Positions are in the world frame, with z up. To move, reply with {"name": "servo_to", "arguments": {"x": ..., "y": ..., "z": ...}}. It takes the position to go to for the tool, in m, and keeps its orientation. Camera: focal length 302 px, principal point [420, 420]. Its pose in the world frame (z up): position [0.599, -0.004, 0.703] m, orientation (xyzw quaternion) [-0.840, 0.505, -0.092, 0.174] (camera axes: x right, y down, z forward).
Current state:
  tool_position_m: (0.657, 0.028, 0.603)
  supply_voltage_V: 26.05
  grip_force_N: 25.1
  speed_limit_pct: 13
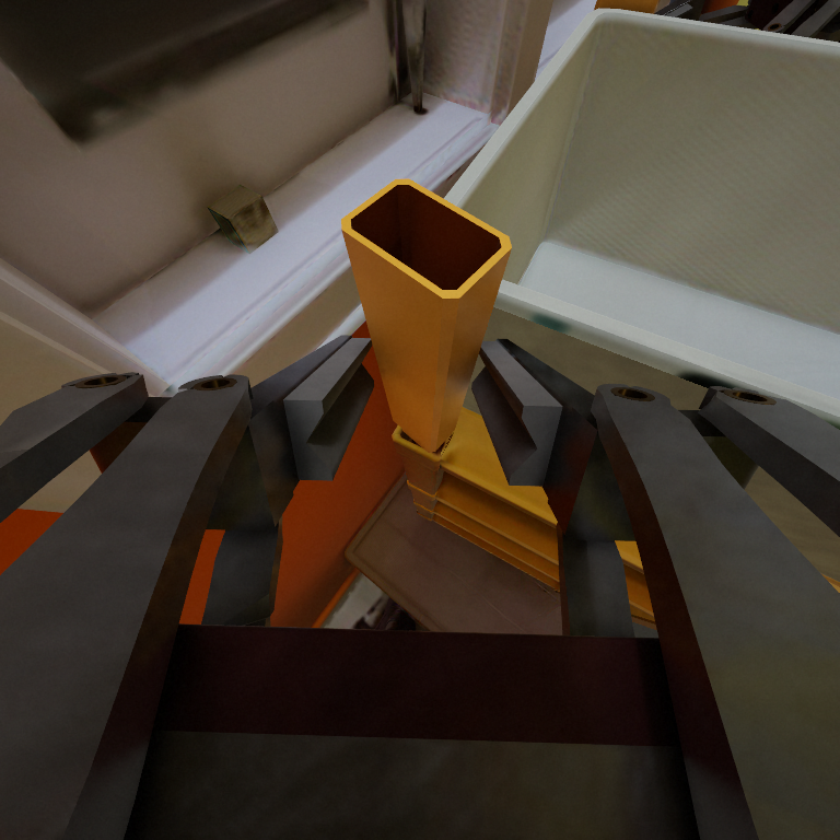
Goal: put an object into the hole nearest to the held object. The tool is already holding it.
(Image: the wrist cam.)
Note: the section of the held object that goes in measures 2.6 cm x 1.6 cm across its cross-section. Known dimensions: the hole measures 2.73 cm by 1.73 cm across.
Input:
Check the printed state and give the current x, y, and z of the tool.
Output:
(0.657, 0.028, 0.603)
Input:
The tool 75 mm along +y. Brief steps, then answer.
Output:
Now at (0.657, 0.028, 0.603)
Move by (0.000, 0.075, 0.000)
x: 0.657 + 0.000 = 0.657
y: 0.028 + 0.075 = 0.103
z: 0.603 + 0.000 = 0.603
Answer: {"name": "servo_to", "arguments": {"x": 0.657, "y": 0.103, "z": 0.603}}
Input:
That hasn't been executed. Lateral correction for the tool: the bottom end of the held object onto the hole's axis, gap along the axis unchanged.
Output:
{"name": "servo_to", "arguments": {"x": 0.657, "y": 0.029, "z": 0.603}}
